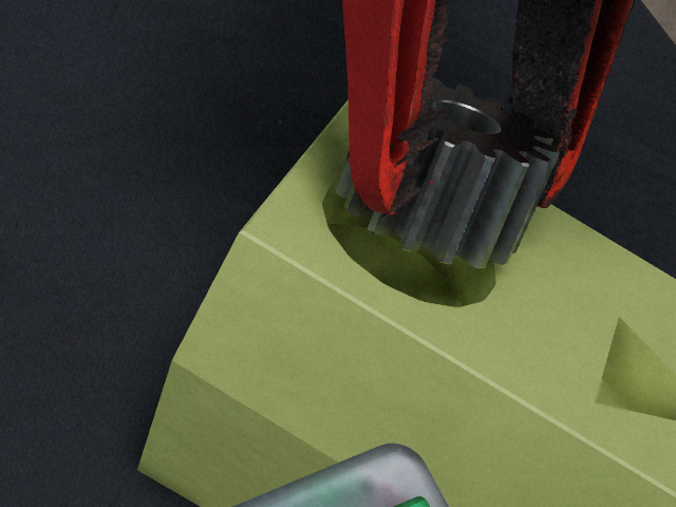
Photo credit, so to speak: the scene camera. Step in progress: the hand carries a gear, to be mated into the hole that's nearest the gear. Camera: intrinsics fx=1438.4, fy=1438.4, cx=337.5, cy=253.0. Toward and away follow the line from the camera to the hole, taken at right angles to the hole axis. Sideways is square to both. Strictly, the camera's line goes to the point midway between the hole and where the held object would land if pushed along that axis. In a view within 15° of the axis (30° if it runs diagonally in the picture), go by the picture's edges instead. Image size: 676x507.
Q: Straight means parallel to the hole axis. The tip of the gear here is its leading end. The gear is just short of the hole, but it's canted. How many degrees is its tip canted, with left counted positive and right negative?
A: -8.9°
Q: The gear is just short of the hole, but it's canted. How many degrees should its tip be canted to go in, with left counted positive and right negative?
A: +8.9°
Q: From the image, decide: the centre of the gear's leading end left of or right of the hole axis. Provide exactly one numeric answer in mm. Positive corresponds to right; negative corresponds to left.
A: +1
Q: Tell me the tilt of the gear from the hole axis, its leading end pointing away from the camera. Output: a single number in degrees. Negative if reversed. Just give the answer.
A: -7.7
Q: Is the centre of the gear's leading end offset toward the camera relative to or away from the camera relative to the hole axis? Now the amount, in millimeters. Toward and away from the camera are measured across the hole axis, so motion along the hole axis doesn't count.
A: 0 mm
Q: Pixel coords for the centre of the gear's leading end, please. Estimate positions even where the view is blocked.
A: [425, 218]
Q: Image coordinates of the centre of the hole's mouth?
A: [410, 238]
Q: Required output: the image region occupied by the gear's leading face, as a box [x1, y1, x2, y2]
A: [334, 171, 514, 269]
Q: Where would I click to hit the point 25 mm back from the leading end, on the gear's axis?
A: [466, 117]
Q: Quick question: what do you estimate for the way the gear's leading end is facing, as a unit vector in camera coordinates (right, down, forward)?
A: [-0.32, 0.85, 0.41]
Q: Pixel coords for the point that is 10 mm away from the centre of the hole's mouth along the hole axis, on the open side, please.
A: [431, 205]
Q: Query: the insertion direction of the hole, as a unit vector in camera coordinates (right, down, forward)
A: [-0.42, 0.73, 0.54]
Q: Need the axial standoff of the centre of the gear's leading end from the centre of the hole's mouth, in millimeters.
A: 7 mm
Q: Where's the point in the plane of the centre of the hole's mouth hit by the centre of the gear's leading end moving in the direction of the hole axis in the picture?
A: [412, 240]
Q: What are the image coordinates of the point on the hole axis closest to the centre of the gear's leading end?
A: [424, 216]
